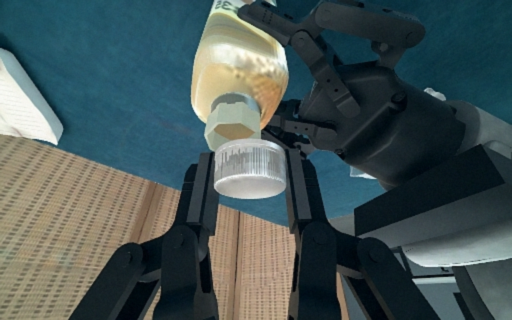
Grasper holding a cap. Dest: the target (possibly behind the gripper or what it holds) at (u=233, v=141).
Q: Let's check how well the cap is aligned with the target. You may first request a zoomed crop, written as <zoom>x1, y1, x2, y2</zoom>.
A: <zoom>170, 80, 330, 240</zoom>
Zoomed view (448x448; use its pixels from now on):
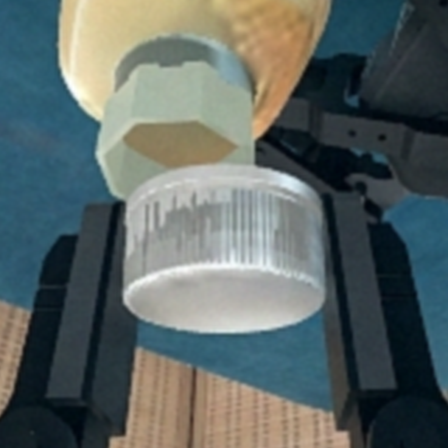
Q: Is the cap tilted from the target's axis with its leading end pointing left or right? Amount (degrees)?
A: Left, 2°
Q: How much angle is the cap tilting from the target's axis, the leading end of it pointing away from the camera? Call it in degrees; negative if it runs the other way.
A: -9
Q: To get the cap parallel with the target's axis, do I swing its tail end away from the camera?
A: No
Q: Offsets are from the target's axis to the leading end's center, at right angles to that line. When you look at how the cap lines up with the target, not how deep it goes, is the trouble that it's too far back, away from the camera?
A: Yes
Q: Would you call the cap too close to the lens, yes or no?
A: No
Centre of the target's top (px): (177, 172)
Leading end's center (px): (225, 215)
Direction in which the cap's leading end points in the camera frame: [-0.01, -0.89, 0.45]
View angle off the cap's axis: 62°
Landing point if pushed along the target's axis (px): (225, 182)
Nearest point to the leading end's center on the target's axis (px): (174, 205)
